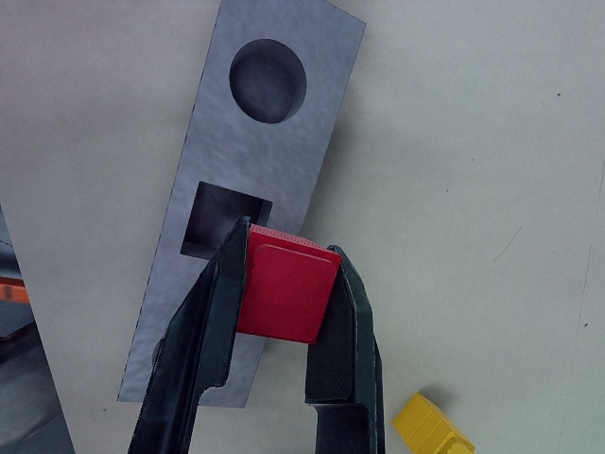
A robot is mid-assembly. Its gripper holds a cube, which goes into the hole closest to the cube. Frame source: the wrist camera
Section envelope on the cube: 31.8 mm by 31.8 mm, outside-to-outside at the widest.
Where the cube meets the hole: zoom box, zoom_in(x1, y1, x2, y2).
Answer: zoom_in(150, 110, 440, 400)
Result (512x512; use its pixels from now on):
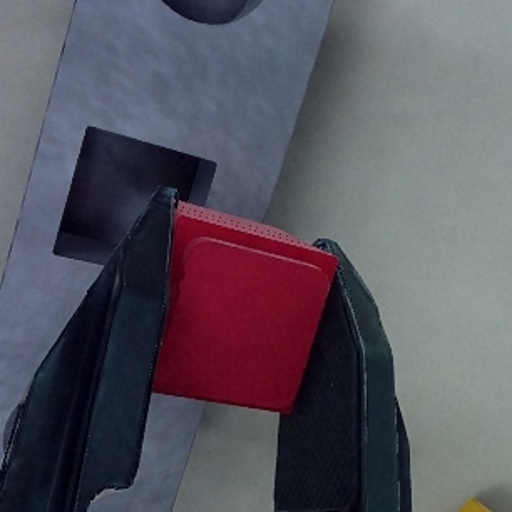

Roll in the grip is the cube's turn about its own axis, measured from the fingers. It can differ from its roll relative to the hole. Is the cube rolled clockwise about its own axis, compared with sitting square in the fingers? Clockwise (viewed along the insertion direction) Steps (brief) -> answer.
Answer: Across its leading end, its midline runs from (181, 334) to (218, 211)
Square in the fingers, that would run from (179, 333) to (220, 212)
So it's rolled about 2° counterclockwise
=> no

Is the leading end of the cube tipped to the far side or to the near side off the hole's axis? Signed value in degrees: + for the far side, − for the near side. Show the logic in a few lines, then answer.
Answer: If it were straight, the cube would be seen about 21° from end-on
It's seen about 17° from end-on
Its tail end leans 21 - 17 = 4° to the near side, so its leading end points to the far side
=> +4

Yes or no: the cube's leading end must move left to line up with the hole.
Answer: yes

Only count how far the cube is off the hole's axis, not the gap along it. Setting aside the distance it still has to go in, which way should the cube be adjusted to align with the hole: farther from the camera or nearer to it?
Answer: Nearer

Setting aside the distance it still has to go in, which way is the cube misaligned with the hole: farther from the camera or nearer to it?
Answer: Farther

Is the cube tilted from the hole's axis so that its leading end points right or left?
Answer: left

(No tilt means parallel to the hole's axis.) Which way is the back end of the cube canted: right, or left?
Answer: It's canted right.
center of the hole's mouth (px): (136, 207)
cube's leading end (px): (200, 272)
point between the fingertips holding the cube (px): (250, 217)
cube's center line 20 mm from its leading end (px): (217, 294)
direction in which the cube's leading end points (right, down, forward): [-0.30, -0.12, 0.95]

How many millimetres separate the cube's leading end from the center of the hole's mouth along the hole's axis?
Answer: Hard to tell when looking along the axis: probably 0 to 16 mm. A side view would help.
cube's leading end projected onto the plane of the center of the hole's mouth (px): (192, 258)
